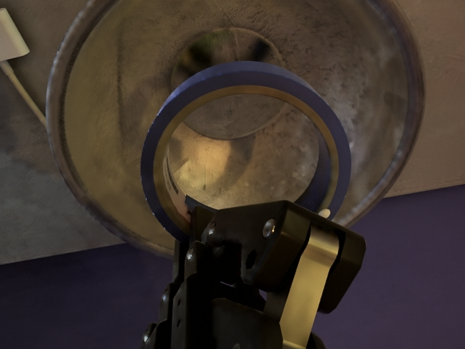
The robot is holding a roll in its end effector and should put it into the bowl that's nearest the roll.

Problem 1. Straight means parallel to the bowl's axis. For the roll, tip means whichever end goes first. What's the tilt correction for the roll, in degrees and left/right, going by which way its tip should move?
2° left
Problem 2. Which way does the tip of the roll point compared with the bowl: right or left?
Right
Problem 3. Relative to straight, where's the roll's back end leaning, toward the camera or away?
It's leaning toward the camera.
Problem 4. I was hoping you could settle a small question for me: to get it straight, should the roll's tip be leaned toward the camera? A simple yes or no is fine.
Yes
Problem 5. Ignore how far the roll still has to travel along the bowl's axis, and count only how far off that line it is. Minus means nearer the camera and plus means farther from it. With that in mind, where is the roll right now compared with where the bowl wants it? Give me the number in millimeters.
-3.9 mm
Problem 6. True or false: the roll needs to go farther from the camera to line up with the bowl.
True
